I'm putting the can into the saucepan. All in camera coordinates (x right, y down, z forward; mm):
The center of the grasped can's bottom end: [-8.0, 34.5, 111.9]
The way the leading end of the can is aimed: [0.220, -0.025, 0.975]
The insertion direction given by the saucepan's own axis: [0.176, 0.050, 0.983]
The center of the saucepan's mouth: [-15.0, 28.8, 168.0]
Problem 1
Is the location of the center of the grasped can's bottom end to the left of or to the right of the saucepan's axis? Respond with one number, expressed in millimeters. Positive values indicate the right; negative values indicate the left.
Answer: +16.6
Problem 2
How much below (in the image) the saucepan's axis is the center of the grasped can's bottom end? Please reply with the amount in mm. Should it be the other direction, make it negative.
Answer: +8.6
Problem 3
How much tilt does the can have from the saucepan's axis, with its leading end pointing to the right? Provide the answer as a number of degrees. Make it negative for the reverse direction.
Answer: +3
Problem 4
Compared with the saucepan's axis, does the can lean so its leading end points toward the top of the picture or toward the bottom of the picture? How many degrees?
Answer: up, 4°
